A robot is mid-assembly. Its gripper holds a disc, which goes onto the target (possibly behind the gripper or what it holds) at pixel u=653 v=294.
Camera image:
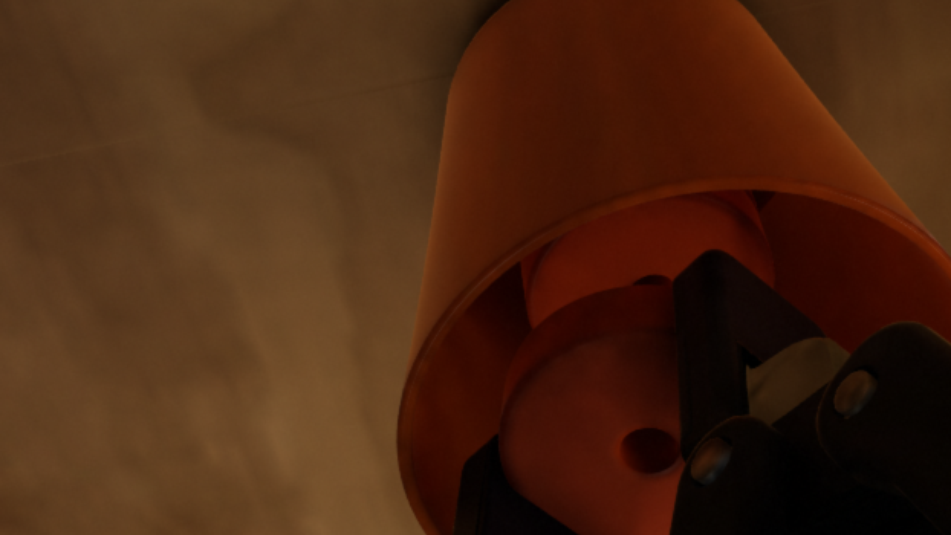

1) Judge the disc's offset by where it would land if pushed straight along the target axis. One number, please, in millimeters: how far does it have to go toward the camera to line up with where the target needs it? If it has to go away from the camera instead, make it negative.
-7.2 mm
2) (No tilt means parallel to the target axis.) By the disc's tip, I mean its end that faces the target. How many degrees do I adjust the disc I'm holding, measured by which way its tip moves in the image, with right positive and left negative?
-8°
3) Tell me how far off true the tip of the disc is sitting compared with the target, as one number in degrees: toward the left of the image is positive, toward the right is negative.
-8°
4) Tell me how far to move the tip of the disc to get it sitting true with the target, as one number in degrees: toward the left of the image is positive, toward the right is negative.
8°
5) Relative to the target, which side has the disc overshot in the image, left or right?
Left
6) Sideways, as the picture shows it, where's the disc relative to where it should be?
Too far left
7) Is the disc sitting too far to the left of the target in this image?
Yes
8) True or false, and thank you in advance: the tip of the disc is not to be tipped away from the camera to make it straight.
True
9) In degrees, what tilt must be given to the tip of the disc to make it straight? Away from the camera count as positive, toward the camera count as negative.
-5°
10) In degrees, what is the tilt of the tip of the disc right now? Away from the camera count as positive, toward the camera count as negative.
+5°
